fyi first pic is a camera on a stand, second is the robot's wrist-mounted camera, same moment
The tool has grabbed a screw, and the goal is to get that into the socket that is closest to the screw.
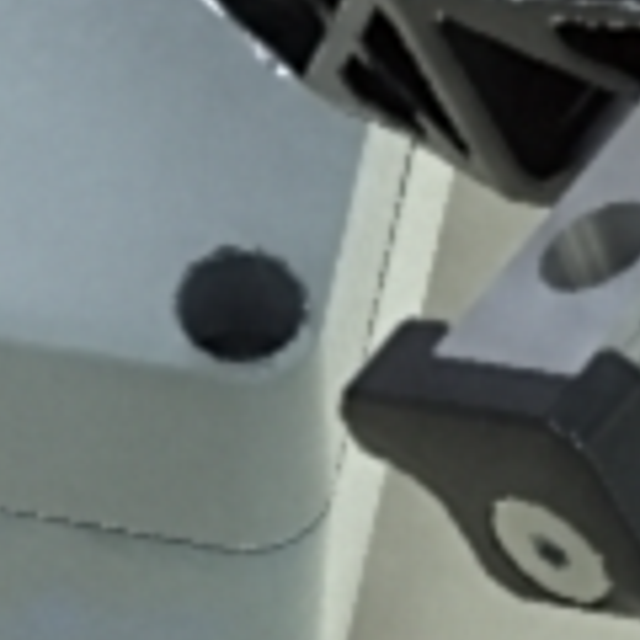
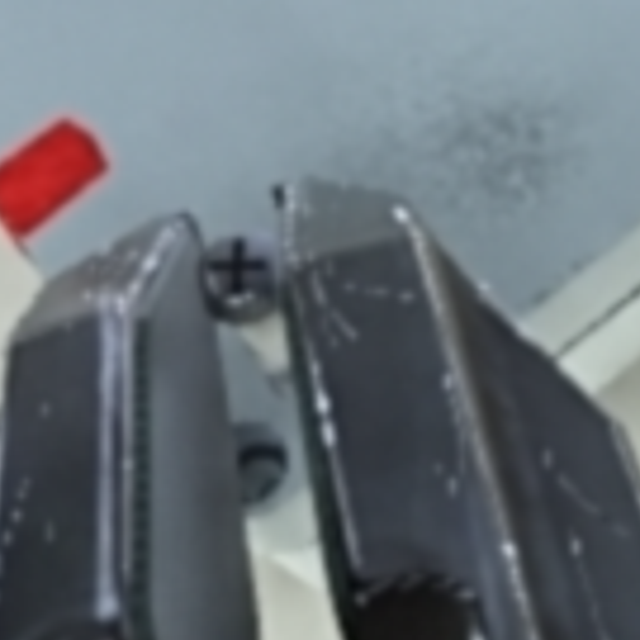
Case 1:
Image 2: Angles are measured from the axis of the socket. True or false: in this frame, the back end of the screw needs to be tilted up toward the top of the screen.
False
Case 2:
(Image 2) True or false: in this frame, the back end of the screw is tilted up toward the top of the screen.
True
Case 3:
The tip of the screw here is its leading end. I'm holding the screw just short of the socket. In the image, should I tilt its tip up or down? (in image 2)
Up
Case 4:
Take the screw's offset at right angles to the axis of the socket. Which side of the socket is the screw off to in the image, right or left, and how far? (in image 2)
Right, 7.5 mm
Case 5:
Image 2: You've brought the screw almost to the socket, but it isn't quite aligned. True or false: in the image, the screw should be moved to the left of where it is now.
True
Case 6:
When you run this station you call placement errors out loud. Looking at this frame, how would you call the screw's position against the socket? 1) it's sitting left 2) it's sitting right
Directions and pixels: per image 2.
2
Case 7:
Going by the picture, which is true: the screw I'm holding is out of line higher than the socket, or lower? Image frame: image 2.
higher
